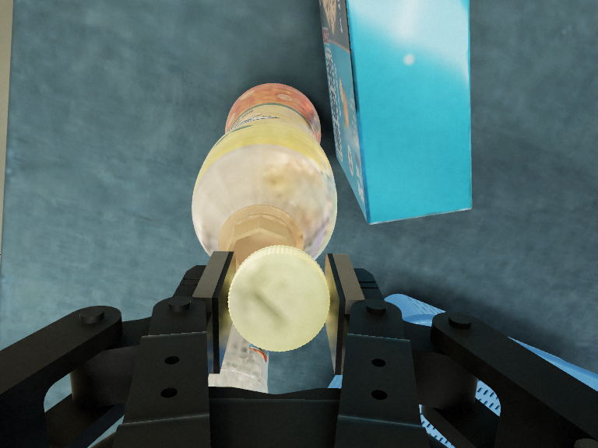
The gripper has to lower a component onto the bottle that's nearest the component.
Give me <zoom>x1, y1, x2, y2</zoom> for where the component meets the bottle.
<zoom>200, 210, 380, 390</zoom>
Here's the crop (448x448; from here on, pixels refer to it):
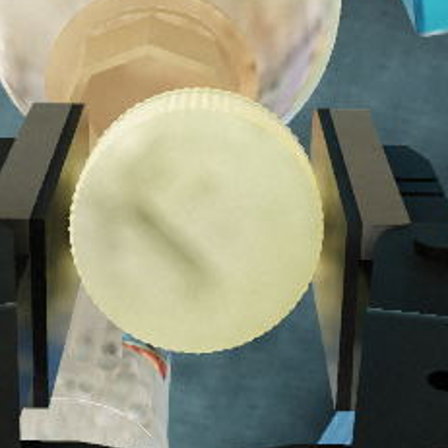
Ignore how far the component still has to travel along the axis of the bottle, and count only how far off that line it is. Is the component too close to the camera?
No.
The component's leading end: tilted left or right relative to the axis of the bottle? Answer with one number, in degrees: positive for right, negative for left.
+1
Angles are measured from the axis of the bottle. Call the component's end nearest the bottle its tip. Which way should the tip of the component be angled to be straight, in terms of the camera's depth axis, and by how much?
Toward the camera, 20°
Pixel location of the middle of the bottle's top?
(149, 126)
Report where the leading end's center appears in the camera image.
(198, 206)
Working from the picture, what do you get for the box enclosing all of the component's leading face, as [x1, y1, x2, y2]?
[78, 87, 317, 323]
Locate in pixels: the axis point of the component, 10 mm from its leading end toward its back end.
(198, 224)
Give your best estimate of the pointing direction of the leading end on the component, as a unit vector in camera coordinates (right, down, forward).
[-0.04, -0.07, 1.00]
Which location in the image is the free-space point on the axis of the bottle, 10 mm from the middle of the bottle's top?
(147, 162)
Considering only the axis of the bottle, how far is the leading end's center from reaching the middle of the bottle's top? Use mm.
18.0 mm
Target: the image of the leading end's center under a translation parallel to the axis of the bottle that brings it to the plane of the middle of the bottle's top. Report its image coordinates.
(197, 138)
